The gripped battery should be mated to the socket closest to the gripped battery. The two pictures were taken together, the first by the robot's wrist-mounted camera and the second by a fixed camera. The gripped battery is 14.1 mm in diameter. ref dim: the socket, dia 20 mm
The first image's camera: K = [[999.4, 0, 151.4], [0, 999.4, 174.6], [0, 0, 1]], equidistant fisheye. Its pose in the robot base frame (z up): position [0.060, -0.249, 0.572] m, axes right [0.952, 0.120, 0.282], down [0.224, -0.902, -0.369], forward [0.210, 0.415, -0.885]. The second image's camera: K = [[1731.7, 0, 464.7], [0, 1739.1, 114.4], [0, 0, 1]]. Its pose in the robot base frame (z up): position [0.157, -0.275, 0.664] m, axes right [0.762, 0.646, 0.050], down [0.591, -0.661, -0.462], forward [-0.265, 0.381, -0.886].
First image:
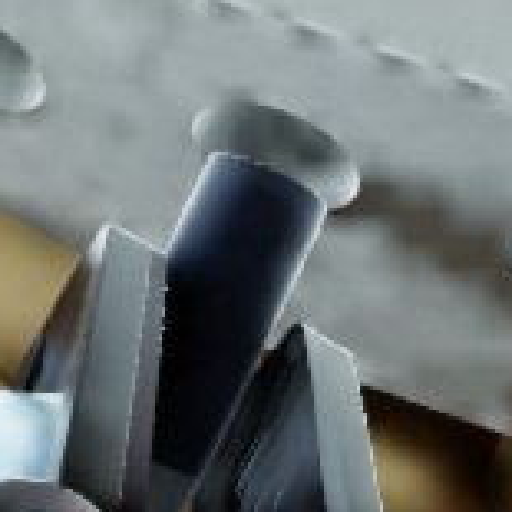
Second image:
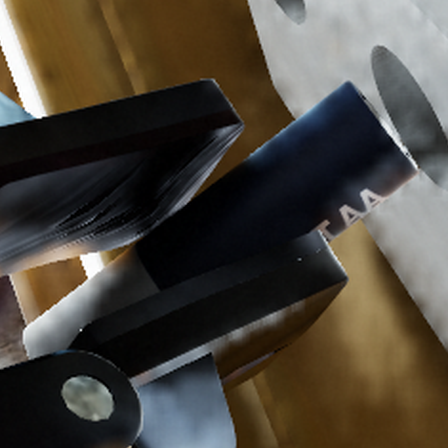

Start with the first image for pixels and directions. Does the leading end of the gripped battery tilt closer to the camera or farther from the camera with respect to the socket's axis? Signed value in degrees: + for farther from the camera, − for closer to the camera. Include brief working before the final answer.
If it were straight, the gripped battery would be seen about 60° from end-on
It's seen about 79° from end-on
Its rear end leans 79 - 60 = 19° farther from the camera, so its leading end points closer to the camera
Final answer: -19

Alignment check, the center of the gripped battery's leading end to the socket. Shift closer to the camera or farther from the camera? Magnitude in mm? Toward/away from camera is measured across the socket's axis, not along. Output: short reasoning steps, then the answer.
The first image: leading end at (270, 179), socket at (274, 159)
The second image: leading end at (386, 124), socket at (413, 118)
Let g be the gap along the axis, d the offset away from the first image's camera, and s the offset to the right in the first image
s ≈ 0.5 mm
In the first image it looks 2.1 mm out along the axis: 0.86 g + 0.52 d = 2.1
In the second image it looks -0.9 mm across the axis (down is positive): 0.58 d + 0.82 s = -0.9
Solving: g = 3.8 mm, d = -2.3 mm
Final answer: 2.3 mm farther

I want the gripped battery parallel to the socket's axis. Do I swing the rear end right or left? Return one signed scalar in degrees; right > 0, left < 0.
2
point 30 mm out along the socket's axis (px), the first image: (170, 395)
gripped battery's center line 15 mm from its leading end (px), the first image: (212, 304)
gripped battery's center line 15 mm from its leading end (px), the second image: (287, 200)
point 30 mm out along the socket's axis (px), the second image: (194, 236)
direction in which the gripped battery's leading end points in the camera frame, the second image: [0.79, -0.61, 0.00]
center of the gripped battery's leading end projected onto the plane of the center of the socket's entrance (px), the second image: (413, 109)
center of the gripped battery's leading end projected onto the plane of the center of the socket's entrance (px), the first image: (282, 151)

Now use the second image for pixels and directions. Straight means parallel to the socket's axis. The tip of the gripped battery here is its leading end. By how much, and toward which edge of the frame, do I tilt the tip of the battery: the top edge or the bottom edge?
9° toward the bottom edge

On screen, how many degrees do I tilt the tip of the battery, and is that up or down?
9°, down

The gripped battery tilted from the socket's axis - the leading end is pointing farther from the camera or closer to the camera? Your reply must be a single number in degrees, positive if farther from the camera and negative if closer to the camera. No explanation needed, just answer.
-16

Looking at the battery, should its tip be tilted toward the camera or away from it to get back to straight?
away

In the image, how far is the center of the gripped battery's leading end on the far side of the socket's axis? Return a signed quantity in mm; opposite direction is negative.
-2.1

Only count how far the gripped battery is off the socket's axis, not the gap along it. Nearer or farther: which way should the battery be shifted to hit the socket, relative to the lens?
Farther
